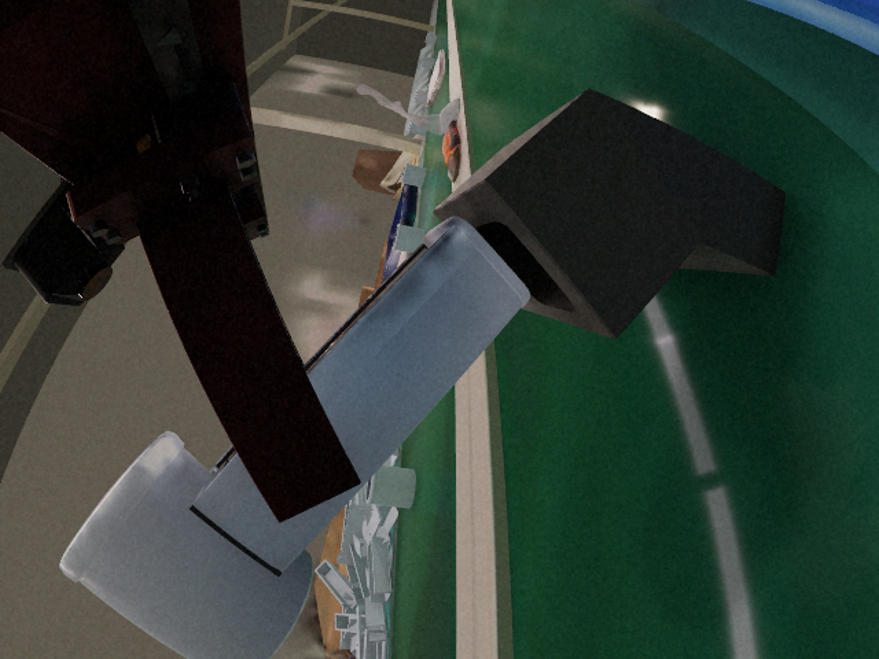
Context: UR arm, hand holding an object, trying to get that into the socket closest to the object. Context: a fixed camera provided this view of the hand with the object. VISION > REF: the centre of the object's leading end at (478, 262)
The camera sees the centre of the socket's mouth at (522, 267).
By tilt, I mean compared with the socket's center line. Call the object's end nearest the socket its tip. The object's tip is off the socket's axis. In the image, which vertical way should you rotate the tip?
Down
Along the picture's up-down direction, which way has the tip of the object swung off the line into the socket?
Upward
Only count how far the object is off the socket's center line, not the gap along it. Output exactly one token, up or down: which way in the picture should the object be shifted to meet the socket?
down
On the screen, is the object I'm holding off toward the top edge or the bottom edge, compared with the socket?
top
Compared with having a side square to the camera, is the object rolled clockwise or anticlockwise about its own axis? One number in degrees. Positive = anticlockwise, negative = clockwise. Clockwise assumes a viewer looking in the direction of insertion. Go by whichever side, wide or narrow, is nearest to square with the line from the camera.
-12
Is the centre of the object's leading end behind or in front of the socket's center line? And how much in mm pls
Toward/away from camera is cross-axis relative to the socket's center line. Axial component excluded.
6.7 mm behind
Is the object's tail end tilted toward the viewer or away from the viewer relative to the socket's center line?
toward
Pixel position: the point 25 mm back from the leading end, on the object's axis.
(422, 322)
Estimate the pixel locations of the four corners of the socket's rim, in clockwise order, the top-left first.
(471, 227), (502, 219), (581, 315), (538, 303)
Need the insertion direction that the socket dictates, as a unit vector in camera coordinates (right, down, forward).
[0.72, -0.70, 0.02]
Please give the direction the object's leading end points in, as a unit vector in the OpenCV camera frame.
[0.66, -0.72, 0.22]
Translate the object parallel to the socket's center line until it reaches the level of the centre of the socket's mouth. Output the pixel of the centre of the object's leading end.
(494, 246)
